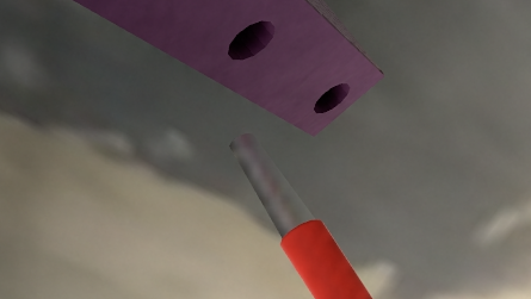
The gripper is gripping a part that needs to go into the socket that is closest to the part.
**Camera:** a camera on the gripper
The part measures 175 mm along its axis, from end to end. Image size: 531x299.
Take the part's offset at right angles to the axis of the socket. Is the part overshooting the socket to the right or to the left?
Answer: left

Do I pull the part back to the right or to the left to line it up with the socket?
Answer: right

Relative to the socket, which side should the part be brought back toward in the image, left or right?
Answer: Right

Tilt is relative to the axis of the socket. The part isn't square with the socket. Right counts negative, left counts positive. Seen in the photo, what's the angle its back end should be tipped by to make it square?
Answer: -5.7°

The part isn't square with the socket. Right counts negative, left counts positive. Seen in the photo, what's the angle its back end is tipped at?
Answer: 5.7°

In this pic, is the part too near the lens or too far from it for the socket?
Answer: Too near

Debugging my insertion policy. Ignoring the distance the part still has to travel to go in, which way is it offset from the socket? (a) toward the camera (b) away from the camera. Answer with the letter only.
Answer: a
